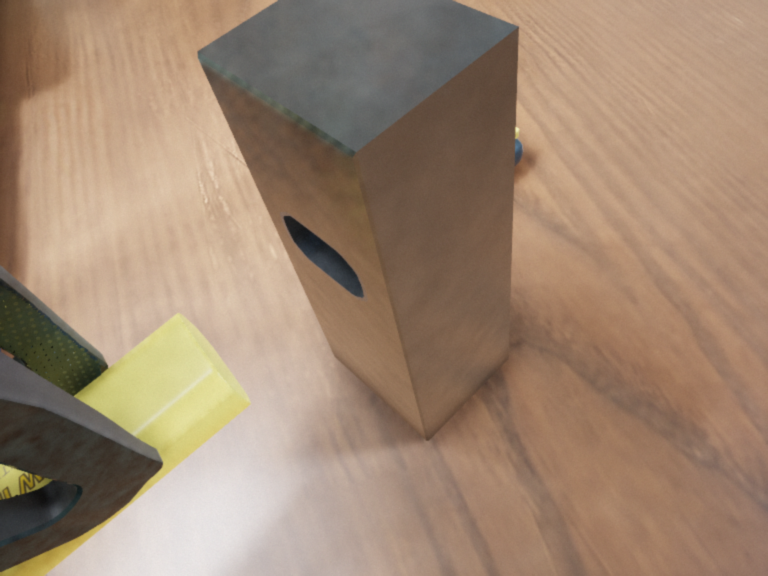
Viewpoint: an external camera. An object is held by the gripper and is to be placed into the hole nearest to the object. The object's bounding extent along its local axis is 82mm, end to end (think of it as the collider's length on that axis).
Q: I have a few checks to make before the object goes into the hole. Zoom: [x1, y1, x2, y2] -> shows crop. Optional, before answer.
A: [50, 80, 500, 530]
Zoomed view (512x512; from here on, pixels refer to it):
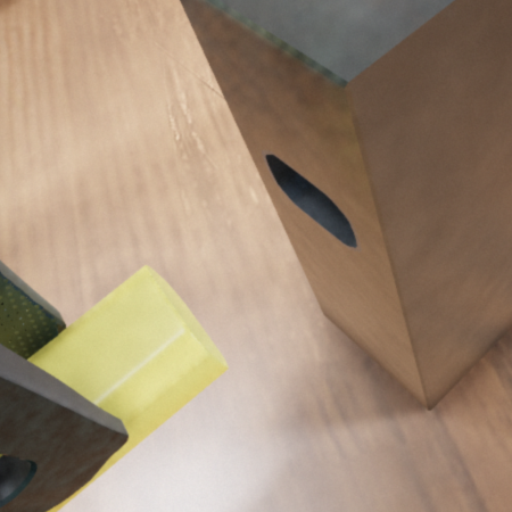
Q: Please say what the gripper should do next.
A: Tilt the object's tail end 8 degrees towards the camera, pivoting on its leading end. Move the object 1.7 mm up in the image and 7.0 mm away from the camera. Then push it straight in.
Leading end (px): [187, 314]
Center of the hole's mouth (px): [310, 200]
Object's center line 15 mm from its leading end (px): [116, 372]
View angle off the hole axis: 75 degrees
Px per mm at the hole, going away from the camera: 1.4
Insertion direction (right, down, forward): [0.71, -0.63, 0.31]
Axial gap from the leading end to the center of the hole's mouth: 32.0 mm
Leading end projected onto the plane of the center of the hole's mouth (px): [323, 201]
